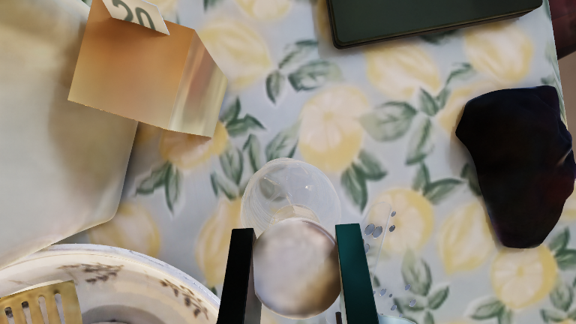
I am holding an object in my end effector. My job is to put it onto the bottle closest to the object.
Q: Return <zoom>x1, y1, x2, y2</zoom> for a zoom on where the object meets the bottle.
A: <zoom>200, 170, 350, 320</zoom>
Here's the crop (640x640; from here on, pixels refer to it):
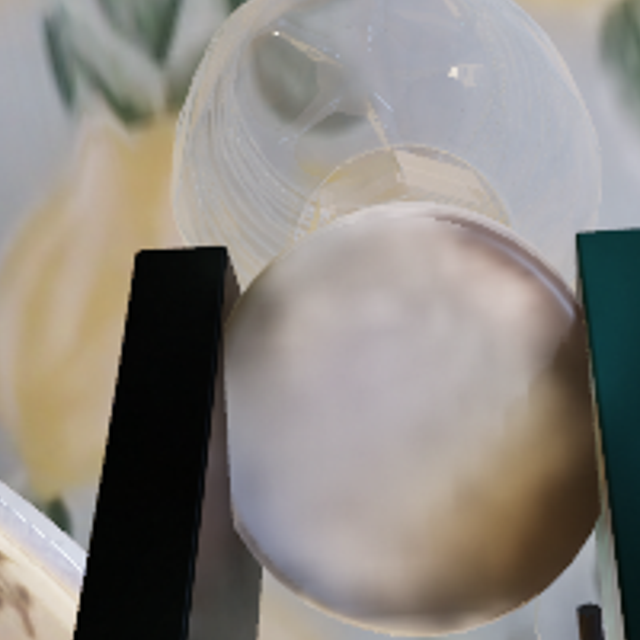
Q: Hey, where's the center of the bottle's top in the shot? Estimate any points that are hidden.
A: (412, 282)
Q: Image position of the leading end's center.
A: (419, 384)
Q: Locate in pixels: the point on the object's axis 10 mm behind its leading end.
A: (411, 411)
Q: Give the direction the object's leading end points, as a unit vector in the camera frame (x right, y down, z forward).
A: [0.09, 0.12, 0.99]
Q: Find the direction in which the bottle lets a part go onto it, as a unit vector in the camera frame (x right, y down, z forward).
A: [-0.04, -0.04, 1.00]
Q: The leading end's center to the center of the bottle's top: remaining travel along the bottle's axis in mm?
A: 29.2 mm
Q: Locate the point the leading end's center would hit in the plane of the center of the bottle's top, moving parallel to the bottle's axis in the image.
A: (396, 278)
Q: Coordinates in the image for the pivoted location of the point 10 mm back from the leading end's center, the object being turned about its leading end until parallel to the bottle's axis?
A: (430, 436)
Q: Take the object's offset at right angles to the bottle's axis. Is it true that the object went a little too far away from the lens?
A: No
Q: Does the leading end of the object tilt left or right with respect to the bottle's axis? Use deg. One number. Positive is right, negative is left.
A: 5
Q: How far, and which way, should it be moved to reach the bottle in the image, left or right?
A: 1.5 mm right
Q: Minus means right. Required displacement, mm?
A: -1.5 mm
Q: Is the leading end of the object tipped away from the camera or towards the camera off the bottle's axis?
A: away
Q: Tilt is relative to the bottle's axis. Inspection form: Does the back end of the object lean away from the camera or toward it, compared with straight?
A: The back end leans 11° toward the camera.
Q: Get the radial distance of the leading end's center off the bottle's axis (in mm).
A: 1.7 mm
